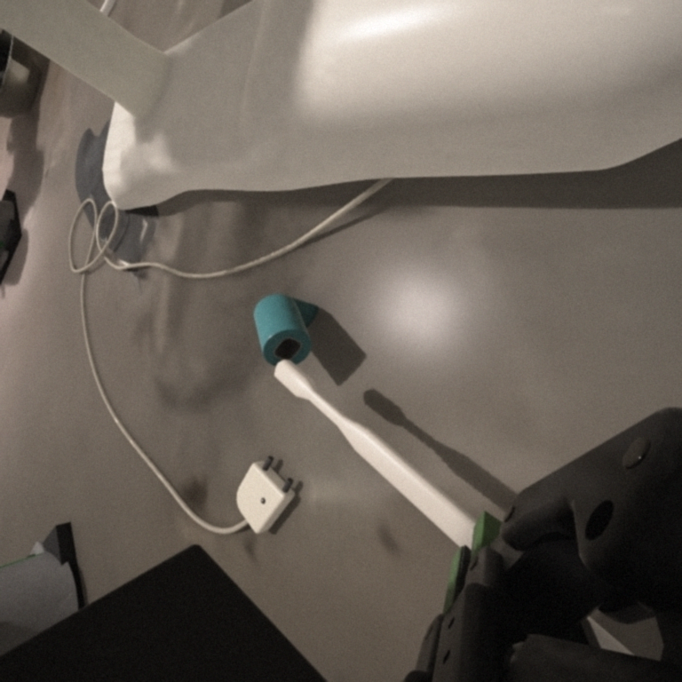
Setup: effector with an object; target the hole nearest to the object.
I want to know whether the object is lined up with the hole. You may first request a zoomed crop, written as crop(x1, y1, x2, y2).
crop(220, 300, 350, 430)
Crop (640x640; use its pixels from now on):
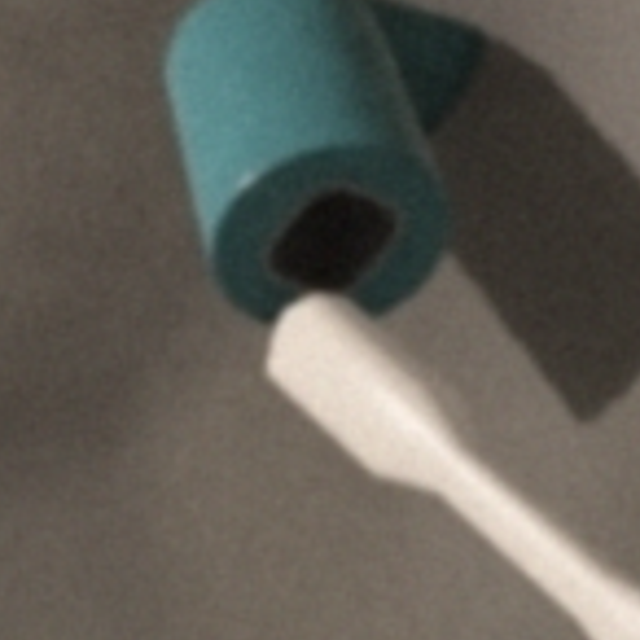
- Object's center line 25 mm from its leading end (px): (419, 436)
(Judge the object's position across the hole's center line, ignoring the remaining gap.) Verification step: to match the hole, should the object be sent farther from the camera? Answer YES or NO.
YES
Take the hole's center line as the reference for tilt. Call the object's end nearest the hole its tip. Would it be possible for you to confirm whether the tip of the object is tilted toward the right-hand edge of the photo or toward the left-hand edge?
It is tilted toward the left-hand edge.
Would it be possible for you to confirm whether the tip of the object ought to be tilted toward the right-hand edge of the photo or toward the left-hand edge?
It ought to be tilted toward the right-hand edge.
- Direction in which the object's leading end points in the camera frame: [-0.66, -0.46, 0.59]
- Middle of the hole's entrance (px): (333, 242)
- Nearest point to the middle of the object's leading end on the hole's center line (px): (358, 322)
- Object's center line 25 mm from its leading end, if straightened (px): (333, 475)
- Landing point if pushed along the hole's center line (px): (269, 240)
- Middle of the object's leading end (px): (291, 322)
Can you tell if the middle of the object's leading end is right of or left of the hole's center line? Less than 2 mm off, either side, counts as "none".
Left
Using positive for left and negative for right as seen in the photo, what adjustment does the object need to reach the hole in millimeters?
-7.6 mm
